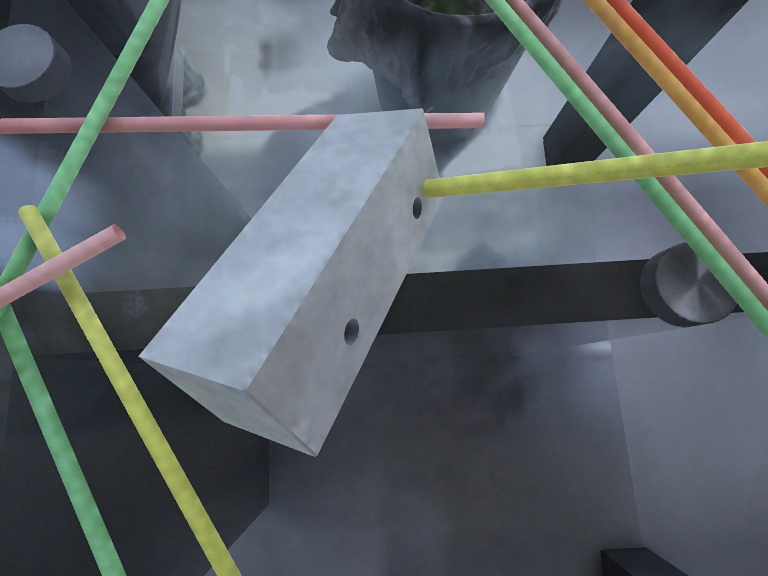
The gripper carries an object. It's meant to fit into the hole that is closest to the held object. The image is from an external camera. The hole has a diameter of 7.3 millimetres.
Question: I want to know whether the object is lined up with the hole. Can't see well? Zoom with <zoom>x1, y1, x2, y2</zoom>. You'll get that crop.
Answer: <zoom>370, 130, 510, 270</zoom>
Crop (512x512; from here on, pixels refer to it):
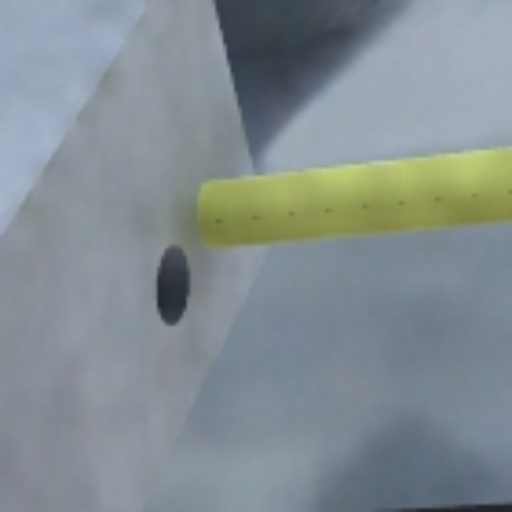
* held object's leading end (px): (209, 215)
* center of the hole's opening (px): (173, 285)
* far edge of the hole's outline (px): (189, 285)
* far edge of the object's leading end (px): (221, 216)
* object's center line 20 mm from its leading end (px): (431, 192)
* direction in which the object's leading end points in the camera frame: [-0.89, -0.01, 0.46]
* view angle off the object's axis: 69°
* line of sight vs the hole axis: 66°
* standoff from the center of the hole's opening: 1.9 mm
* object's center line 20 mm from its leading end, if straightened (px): (428, 219)
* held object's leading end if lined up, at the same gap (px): (192, 286)
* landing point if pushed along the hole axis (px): (190, 215)
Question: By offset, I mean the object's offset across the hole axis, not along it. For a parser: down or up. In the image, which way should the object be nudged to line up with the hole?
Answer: down
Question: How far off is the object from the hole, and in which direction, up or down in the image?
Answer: 6.3 mm up
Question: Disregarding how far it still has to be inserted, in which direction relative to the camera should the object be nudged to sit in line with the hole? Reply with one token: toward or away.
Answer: toward
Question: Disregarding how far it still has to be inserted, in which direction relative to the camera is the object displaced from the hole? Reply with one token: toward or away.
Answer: away
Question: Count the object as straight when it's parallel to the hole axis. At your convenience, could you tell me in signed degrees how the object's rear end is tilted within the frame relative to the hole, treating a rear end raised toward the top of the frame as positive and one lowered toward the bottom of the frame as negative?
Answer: +6°
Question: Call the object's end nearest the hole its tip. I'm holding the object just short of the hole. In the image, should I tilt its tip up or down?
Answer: Up
